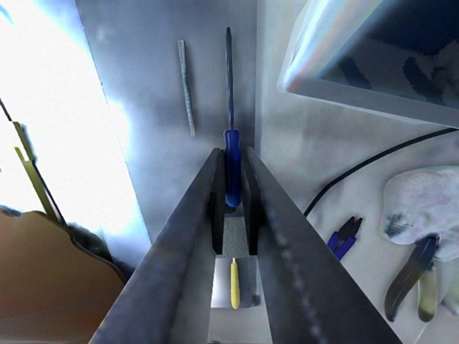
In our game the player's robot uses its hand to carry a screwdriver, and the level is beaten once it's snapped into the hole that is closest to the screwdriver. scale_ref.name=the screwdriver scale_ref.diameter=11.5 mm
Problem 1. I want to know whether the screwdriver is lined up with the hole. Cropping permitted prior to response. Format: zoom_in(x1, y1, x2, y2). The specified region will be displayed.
zoom_in(180, 130, 280, 230)
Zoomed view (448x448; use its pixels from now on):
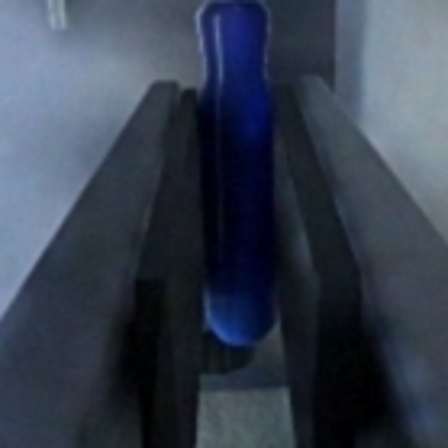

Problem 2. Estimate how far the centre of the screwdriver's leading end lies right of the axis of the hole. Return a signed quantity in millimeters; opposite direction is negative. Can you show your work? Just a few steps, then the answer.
Leading end at [243, 331], hole at [216, 350]
Gap along the axis ≈ 3.5 mm
Pushed straight in, it lands at [244, 350]
Its miss has a component of 27.6 px right
Scale that way ≈ 6.33 px/mm
Offset = 27.6 / 6.33 = 4.4 mm
So: 4.4

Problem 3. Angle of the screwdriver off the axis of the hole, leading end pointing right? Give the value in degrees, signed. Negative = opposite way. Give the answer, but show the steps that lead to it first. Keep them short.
Leading end at [243, 331]
30 mm back along its center line: [238, 148]
If it were straight, that would be at [238, 147]
The difference has a component of 0.1 px right
At about 7.14 px/mm, that's 0.1 / 7.14 = 0.0 mm
Its rear end leans asin(0.0 / 30) = 0° that way
So: 0

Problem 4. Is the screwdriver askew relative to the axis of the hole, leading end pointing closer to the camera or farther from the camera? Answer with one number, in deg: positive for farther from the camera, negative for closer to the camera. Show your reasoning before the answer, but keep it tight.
If it were straight, the screwdriver would be seen about 58° from end-on
It's seen about 57° from end-on
Its rear end leans 58 - 57 = 1° closer to the camera, so its leading end points farther from the camera
So: 1
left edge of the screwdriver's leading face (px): [212, 332]
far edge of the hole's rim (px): [216, 329]
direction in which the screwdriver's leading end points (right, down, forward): [0.04, 0.94, 0.35]
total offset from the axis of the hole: 4.4 mm
